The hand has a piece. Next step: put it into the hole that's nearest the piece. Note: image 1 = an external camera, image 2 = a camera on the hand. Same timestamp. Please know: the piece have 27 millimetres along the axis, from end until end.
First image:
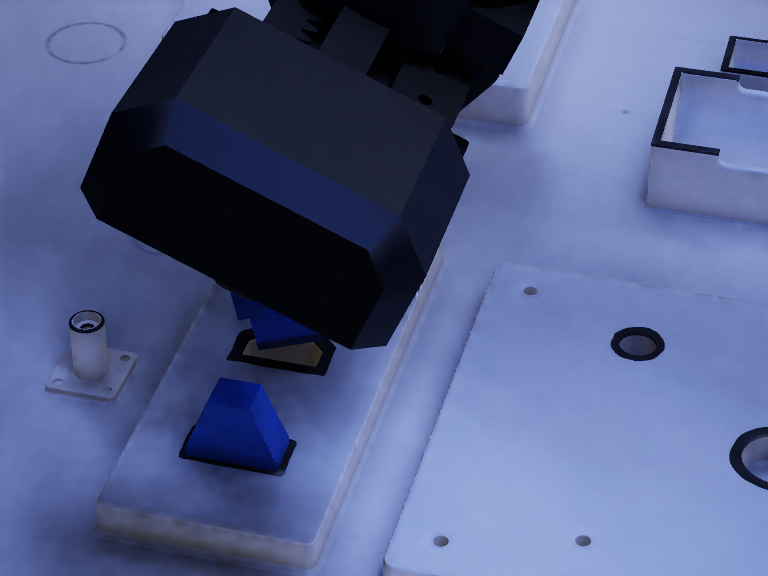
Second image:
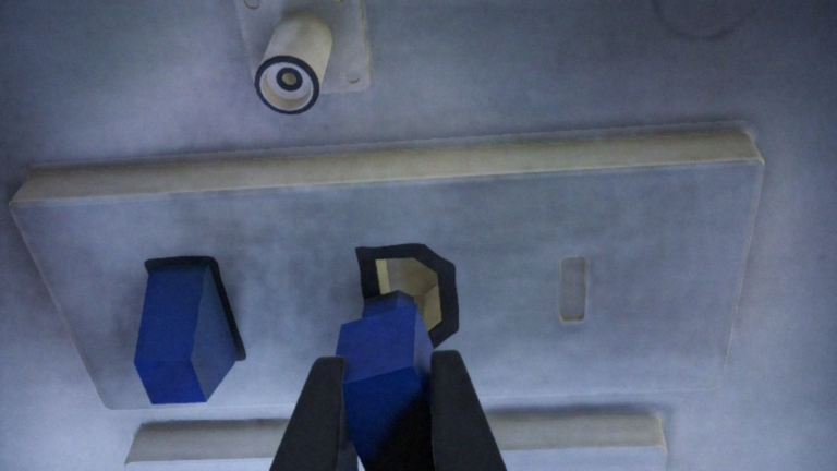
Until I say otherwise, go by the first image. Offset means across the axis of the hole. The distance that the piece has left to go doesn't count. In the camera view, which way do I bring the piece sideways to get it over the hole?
To the left
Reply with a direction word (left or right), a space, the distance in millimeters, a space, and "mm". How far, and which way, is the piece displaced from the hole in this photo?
right 2.4 mm
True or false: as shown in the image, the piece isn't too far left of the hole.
True
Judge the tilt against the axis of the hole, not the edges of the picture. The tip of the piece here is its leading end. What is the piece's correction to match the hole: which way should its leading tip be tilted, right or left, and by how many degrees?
Left, 11 degrees
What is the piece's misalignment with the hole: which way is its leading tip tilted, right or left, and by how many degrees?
Right, 11 degrees
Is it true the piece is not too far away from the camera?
Yes
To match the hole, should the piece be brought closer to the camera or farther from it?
Farther
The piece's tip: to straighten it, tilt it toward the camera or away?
Away, by 5°.
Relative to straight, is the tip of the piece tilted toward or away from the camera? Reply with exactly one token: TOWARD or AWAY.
TOWARD
